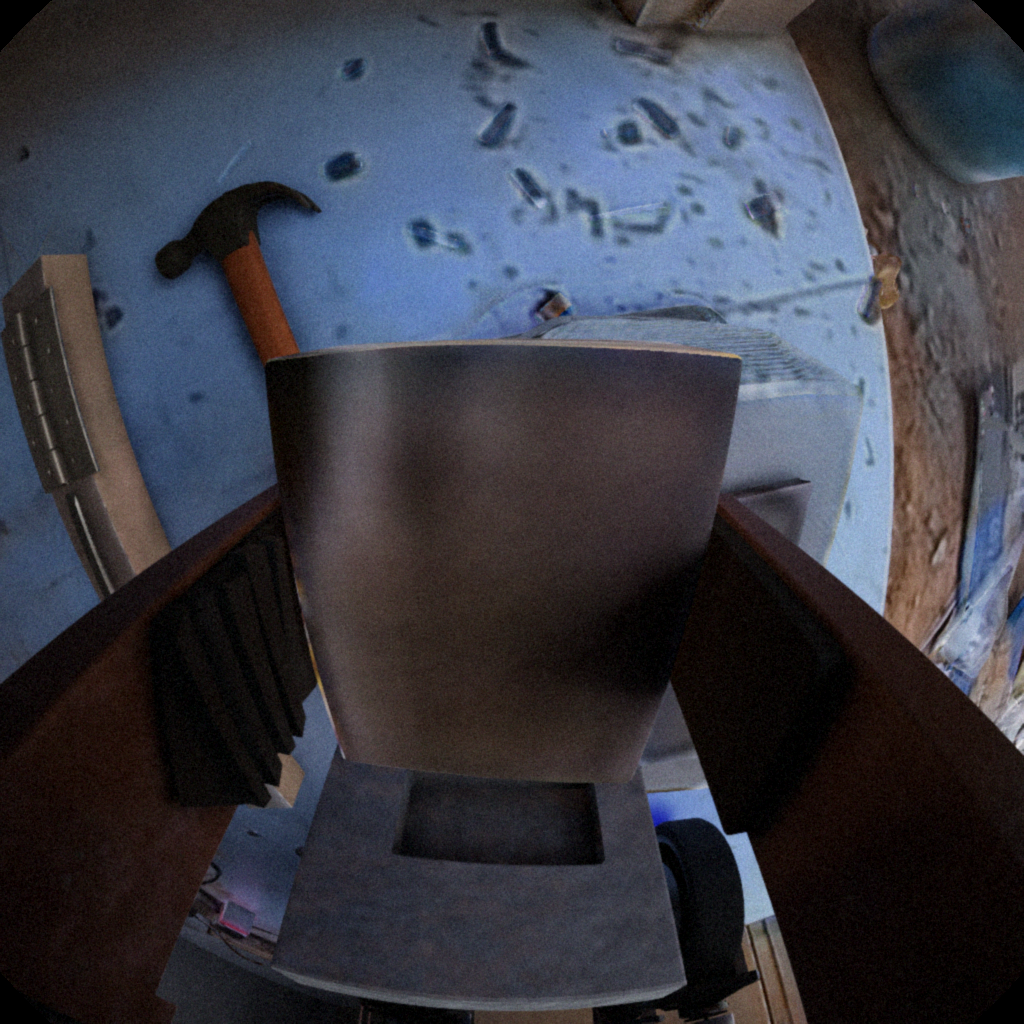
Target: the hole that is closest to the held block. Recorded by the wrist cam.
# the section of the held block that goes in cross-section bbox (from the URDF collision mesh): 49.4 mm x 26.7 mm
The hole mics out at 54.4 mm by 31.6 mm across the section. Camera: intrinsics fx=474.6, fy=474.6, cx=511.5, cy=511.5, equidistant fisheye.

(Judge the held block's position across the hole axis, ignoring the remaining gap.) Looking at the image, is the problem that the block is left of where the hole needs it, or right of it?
It's left of it.
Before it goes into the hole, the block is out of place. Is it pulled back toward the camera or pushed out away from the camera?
Pulled back
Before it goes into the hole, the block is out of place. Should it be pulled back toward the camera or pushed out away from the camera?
Pushed out
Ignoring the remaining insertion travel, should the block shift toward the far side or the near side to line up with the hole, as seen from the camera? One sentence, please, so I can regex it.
It should shift toward the far side.
